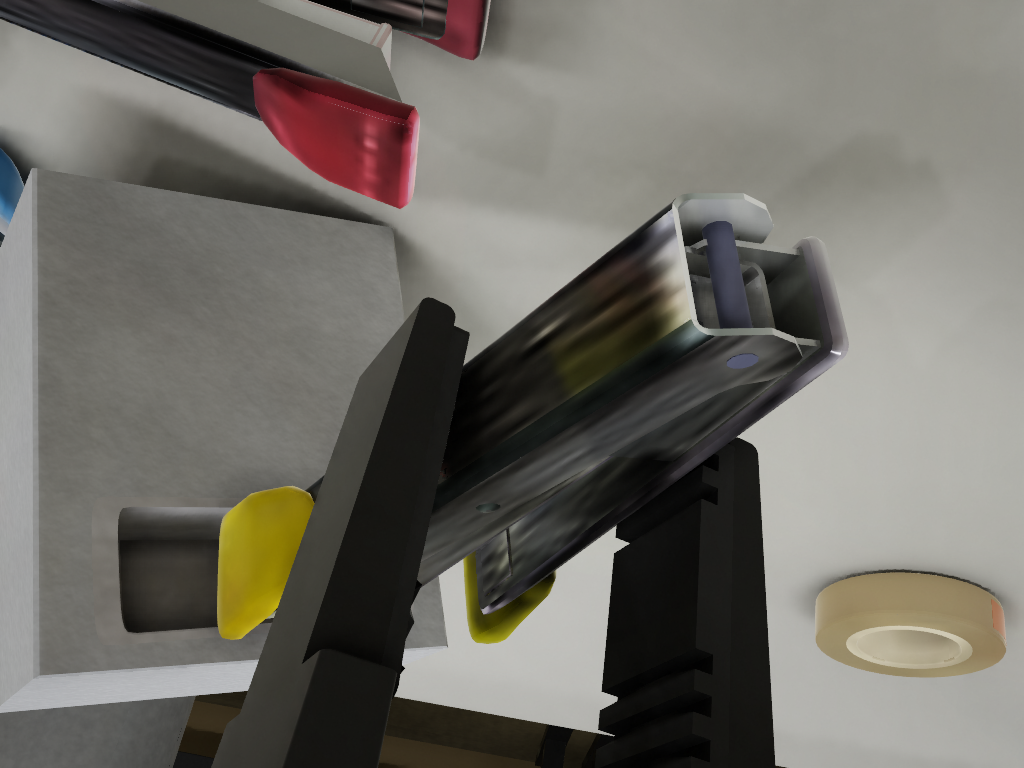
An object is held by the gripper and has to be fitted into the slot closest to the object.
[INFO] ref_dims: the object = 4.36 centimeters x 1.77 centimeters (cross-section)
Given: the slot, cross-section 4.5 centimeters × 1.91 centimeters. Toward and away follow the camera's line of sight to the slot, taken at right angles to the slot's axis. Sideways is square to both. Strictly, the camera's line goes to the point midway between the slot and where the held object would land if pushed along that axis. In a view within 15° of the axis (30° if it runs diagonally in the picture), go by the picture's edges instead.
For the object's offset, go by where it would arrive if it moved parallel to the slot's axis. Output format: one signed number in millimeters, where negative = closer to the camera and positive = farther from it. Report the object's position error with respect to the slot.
2.4
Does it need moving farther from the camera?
No.
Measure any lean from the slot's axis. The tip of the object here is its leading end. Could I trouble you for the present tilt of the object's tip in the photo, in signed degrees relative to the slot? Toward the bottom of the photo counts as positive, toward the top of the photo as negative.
+4.1°
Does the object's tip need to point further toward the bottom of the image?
No
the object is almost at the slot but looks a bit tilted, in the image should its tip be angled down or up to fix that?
its tip should be angled up.
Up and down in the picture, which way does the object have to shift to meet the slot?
Up
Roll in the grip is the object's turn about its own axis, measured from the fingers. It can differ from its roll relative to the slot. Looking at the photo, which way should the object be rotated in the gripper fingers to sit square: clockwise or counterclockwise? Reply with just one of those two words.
clockwise
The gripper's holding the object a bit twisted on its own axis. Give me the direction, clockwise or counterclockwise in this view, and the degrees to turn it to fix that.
Clockwise, 15.5°
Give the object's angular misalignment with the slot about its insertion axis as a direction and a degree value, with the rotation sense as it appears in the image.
clockwise 6.5 deg
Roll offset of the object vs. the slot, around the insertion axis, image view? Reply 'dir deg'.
cw 6.5
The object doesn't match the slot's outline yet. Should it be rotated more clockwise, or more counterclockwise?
It should be rotated more counterclockwise.
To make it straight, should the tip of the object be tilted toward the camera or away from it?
The tip should be tilted 2.8° toward the camera.
